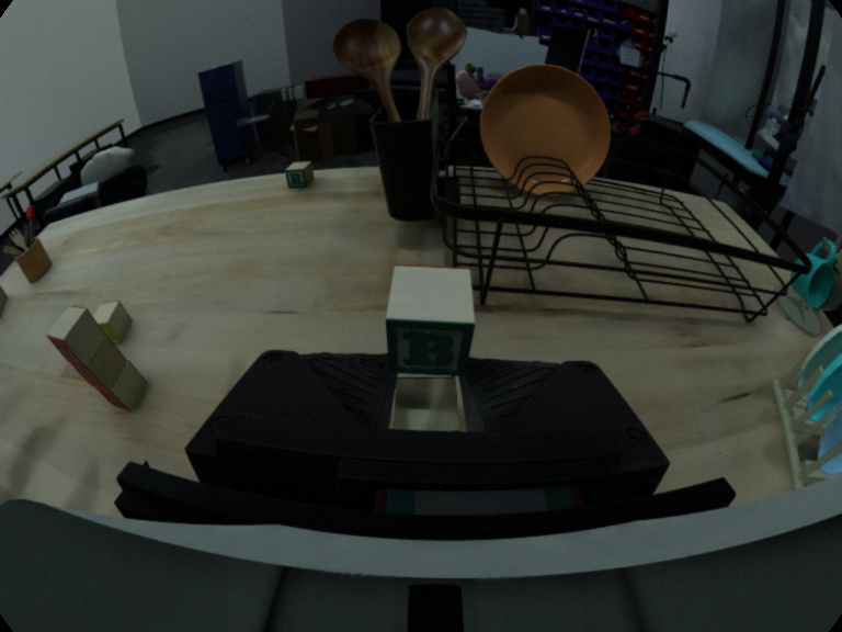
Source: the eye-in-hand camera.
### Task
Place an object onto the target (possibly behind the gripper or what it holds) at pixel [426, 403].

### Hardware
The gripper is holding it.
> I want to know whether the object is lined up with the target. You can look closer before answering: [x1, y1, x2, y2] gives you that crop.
[280, 200, 540, 460]
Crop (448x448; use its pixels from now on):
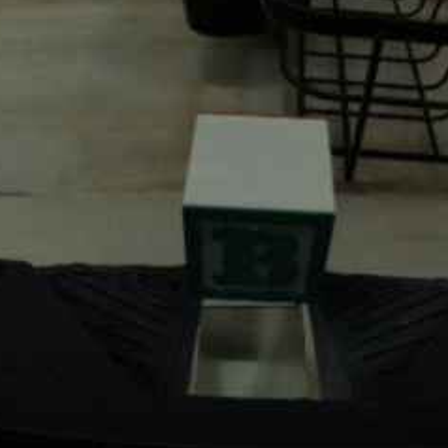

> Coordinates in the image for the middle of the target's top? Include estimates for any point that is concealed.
(251, 351)

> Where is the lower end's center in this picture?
(255, 250)

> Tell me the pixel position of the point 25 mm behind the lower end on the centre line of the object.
(260, 172)

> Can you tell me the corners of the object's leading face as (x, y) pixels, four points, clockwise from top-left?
(200, 202), (313, 208), (318, 304), (188, 298)

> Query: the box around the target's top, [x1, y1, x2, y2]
[195, 304, 309, 401]

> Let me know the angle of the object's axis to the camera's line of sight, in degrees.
40 degrees

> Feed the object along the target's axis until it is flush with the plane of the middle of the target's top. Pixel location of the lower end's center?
(253, 321)

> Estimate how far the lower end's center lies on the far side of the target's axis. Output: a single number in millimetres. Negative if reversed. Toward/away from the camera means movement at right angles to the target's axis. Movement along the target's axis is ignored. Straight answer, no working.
9

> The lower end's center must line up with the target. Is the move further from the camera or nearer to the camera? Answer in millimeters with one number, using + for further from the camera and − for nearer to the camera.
-9

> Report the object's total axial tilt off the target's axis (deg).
2 degrees
